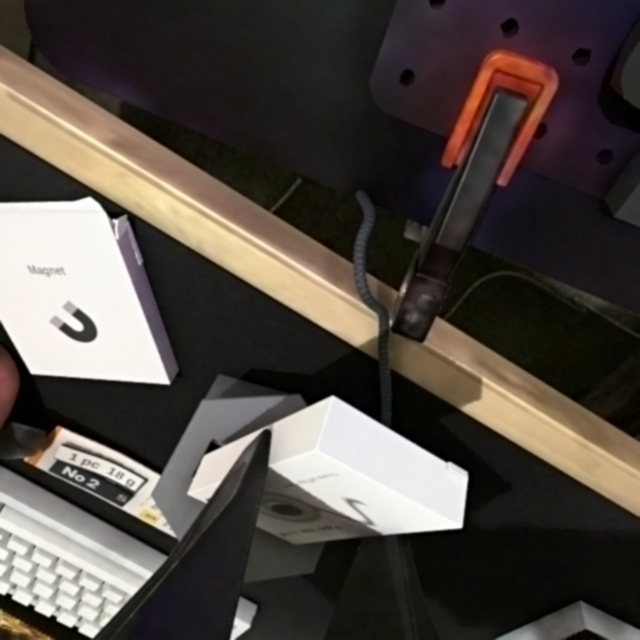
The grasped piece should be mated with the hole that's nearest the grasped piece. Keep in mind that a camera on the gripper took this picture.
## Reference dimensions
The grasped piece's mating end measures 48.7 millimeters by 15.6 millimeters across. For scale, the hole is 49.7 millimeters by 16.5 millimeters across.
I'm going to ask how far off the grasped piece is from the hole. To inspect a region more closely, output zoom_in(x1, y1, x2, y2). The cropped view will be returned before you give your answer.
zoom_in(90, 260, 470, 640)
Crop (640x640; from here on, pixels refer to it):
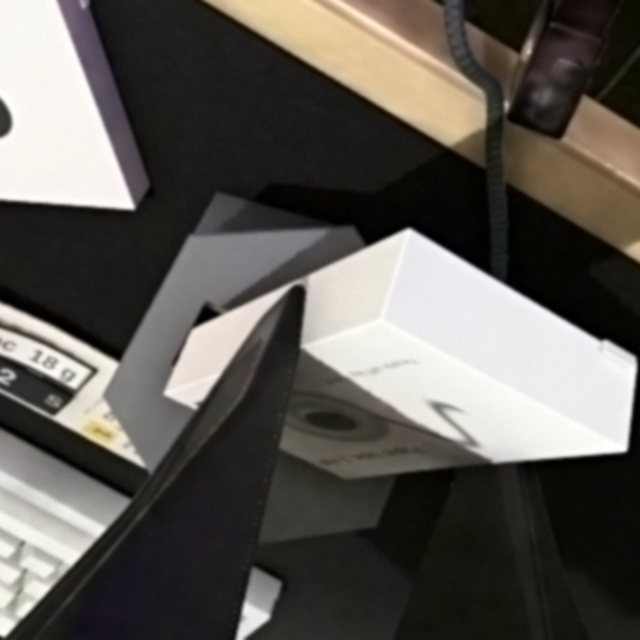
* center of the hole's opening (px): (281, 378)
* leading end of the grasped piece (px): (269, 406)
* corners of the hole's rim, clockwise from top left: (205, 300), (386, 390), (358, 456), (171, 365)
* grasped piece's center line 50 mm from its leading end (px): (389, 374)
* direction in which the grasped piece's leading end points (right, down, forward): [-0.55, 0.38, 0.75]
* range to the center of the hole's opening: 22.3 cm
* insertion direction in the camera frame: [-0.25, 0.27, 0.93]
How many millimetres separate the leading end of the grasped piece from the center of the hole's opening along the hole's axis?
Hard to tell from nearly end-on: roughly 0 to 23 mm. A side view would settle it.
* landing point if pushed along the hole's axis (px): (265, 404)
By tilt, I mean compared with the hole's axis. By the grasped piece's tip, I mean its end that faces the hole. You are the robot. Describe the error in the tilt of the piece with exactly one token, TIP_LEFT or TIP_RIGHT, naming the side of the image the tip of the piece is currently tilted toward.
TIP_LEFT
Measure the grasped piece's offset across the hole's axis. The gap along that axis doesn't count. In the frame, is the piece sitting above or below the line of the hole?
Below
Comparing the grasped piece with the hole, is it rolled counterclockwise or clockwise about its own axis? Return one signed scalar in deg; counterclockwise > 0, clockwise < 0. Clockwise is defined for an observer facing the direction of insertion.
1.9
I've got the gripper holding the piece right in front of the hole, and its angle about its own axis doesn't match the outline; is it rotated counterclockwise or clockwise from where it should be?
It's rotated 1.9° counterclockwise from where it should be.
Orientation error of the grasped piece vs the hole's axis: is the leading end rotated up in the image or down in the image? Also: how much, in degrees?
down, 9.1°
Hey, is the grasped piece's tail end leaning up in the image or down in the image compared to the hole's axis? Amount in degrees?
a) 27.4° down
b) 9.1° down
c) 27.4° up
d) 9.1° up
d
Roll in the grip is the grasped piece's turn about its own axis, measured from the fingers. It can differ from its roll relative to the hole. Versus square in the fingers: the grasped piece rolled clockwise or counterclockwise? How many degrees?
counterclockwise, 2.0°
